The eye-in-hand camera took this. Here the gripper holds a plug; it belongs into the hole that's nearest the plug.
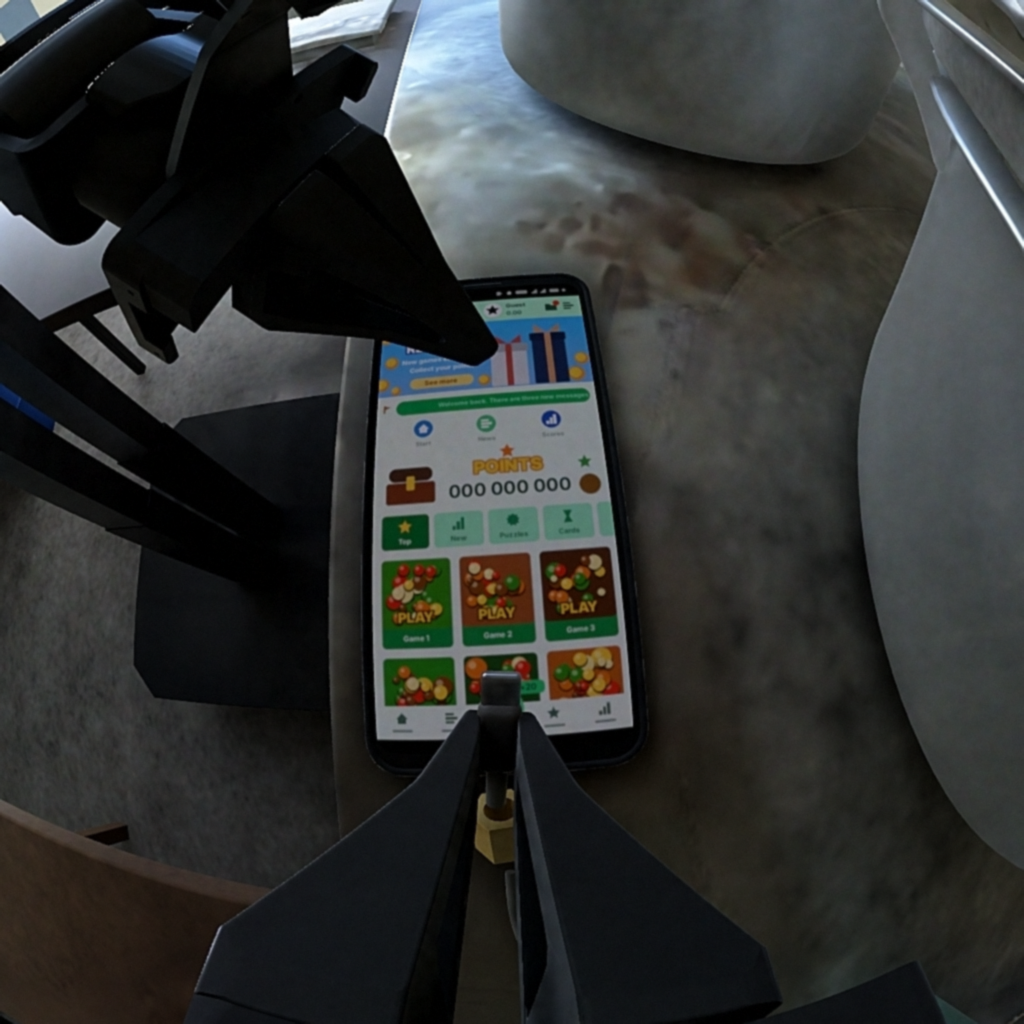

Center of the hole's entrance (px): (500, 809)
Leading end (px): (495, 801)
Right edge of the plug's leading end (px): (505, 801)
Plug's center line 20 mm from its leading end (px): (498, 738)
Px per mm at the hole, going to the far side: 2.8
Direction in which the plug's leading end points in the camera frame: [-0.05, 0.97, 0.24]
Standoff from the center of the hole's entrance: 5.8 mm
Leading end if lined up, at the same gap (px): (498, 793)
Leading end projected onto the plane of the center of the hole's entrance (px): (497, 817)
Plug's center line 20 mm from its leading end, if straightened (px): (487, 738)
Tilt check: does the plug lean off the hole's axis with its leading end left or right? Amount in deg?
Left, 7 degrees
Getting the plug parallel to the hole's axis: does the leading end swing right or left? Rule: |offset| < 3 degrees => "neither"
Right
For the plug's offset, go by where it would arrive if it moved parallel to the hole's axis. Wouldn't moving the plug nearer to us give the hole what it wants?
No
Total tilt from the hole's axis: 7 degrees
